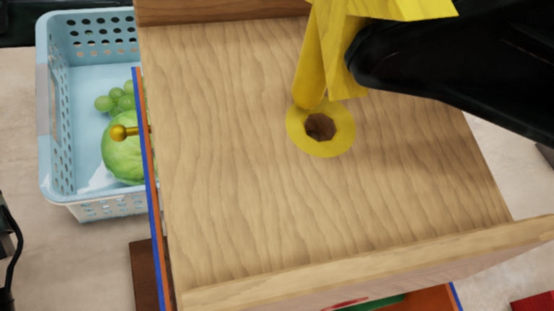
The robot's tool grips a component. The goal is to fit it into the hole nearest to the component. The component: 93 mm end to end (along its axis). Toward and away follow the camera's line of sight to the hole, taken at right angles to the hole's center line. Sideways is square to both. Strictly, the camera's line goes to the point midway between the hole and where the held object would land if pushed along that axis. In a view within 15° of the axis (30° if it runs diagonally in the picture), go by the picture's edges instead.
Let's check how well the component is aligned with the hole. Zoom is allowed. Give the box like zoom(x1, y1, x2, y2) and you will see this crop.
zoom(220, 30, 400, 210)
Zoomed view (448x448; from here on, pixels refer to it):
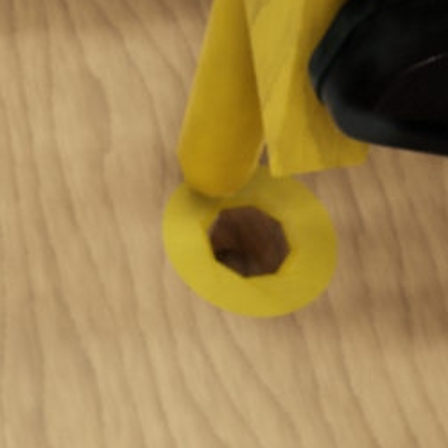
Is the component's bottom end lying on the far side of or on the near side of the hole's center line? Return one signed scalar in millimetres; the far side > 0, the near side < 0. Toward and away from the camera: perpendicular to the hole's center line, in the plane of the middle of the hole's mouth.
4.8
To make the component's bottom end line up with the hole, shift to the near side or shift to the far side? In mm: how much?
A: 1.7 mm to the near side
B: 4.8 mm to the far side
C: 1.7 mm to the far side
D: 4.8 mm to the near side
D
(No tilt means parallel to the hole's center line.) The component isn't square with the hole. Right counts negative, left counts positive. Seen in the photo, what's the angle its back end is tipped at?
3°
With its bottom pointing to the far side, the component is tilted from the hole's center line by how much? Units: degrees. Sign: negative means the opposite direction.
-2
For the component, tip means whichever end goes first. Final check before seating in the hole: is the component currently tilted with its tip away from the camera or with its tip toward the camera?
It is tilted with its tip 2° toward the camera.
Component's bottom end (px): (212, 173)
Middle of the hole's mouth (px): (251, 236)
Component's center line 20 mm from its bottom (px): (242, 71)
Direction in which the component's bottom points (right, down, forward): [-0.13, 0.51, 0.85]
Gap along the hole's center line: 2.9 mm
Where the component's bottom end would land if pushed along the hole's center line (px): (207, 185)
